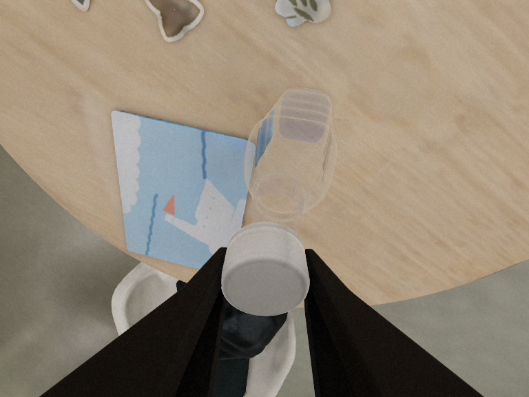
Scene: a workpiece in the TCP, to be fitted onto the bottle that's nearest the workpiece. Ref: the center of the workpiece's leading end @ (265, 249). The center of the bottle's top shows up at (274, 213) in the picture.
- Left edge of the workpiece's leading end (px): (229, 243)
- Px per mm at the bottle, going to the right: 2.0
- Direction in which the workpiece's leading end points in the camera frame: [0.02, -0.51, 0.86]
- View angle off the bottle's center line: 34.8°
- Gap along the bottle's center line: 24.9 mm
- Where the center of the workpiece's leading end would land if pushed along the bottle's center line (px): (274, 216)
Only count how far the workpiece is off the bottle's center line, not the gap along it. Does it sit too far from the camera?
Yes.
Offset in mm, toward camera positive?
-2.0 mm
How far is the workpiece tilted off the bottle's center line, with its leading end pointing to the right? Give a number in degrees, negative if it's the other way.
-9.7
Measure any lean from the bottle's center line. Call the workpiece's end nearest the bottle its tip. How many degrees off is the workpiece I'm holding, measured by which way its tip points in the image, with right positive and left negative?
-9.7°
